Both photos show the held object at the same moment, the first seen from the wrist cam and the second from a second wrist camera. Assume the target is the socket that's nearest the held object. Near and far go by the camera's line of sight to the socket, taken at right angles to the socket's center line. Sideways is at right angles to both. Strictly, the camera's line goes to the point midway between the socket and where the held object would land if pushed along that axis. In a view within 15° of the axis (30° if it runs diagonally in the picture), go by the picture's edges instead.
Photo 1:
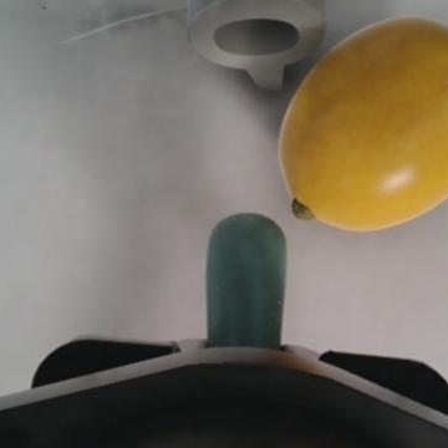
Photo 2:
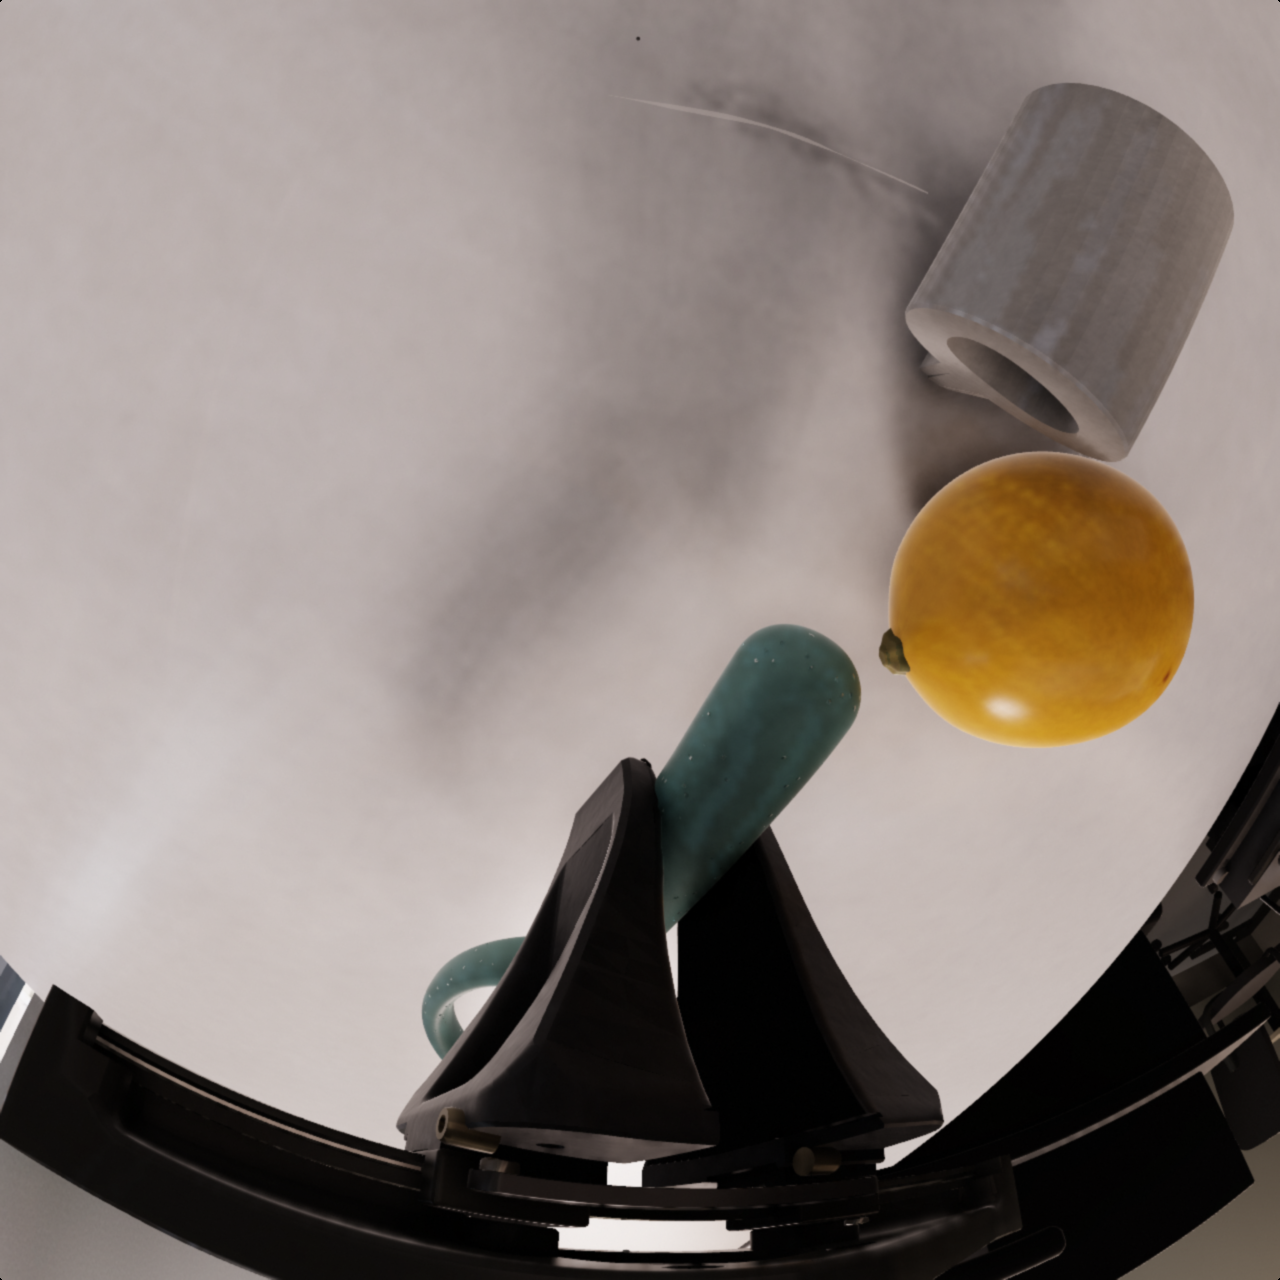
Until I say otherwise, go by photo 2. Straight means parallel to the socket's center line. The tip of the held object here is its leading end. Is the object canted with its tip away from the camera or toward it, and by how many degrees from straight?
Tip away from the camera, 5°
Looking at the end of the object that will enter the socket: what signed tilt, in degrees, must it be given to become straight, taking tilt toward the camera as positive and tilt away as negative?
5°
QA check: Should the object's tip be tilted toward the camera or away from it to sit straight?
The tip should be tilted 5° toward the camera.
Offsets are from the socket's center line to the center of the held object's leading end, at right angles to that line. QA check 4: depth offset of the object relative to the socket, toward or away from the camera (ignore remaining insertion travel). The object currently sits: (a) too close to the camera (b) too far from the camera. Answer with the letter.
b
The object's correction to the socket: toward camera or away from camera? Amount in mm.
Toward camera, 0.9 mm.
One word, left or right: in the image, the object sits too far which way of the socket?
left
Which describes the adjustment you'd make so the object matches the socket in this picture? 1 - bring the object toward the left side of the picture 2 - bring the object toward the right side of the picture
2
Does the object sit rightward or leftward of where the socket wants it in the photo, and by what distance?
Leftward, 3.0 mm
